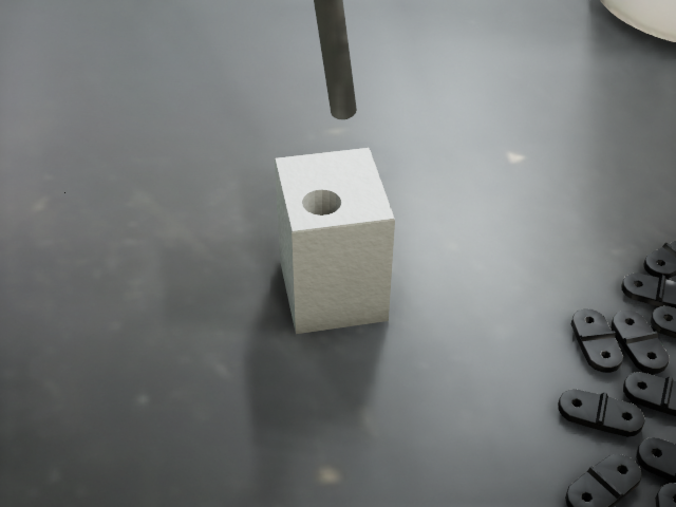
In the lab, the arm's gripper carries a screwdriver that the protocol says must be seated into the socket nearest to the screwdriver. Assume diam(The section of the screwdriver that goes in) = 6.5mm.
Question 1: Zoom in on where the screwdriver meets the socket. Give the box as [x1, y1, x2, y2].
[200, 0, 450, 250]
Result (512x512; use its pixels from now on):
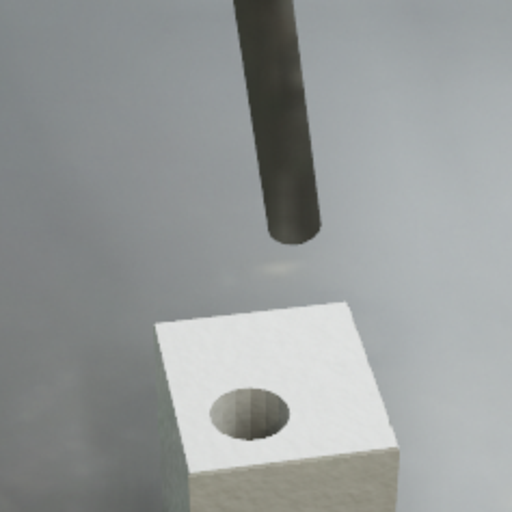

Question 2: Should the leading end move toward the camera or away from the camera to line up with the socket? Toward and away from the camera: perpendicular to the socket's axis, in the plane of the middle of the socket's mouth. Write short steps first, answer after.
Leading end at [295, 231], socket at [249, 413]
Gap along the axis ≈ 26.8 mm
Pushed straight in, it lands at [293, 397]
Its miss has a component of 16.3 px away from the camera
Scale that way ≈ 4.92 px/mm
Offset = 16.3 / 4.92 = 3.3 mm
=> toward

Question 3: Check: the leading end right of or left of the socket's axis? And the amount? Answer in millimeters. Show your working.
Leading end at [295, 231], socket at [249, 413]
Gap along the axis ≈ 26.8 mm
Pushed straight in, it lands at [293, 397]
Its miss has a component of 43.2 px right
Scale that way ≈ 7.56 px/mm
Offset = 43.2 / 7.56 = 5.7 mm
=> right, 5.7 mm

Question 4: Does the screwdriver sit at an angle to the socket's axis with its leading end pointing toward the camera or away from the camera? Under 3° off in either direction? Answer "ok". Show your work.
If it were straight, the screwdriver would be seen about 55° from end-on
It's seen about 51° from end-on
Its top leans 55 - 51 = 4° toward the camera, so its leading end points away from the camera
=> away

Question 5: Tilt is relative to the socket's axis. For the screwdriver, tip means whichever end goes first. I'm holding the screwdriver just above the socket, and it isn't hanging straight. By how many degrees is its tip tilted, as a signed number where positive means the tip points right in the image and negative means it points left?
7°

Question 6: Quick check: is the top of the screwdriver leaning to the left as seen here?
Yes.
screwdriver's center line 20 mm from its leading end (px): [276, 95]
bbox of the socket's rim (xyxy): [209, 387, 290, 440]
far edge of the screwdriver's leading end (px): [294, 214]
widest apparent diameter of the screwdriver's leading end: 53 px
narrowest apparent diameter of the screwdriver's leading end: 33 px
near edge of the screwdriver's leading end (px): [295, 248]
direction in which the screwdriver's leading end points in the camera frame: [0.11, 0.67, 0.73]
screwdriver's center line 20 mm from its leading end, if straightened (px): [297, 88]
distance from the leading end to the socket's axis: 6.6 mm
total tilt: 8°
